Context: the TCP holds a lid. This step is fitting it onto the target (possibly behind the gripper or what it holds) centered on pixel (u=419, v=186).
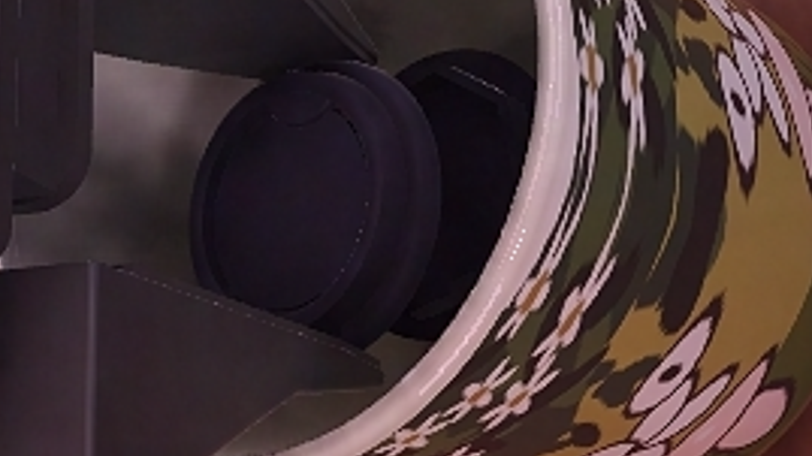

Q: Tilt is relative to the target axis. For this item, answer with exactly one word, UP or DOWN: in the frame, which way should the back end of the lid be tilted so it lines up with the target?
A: UP
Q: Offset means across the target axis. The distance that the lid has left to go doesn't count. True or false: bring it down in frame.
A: False
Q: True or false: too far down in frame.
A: True
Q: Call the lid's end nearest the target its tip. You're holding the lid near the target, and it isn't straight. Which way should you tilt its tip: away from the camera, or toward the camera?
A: away
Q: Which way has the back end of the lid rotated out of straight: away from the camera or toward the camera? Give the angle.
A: Away from the camera, 3°
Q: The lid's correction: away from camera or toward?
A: Toward the camera.
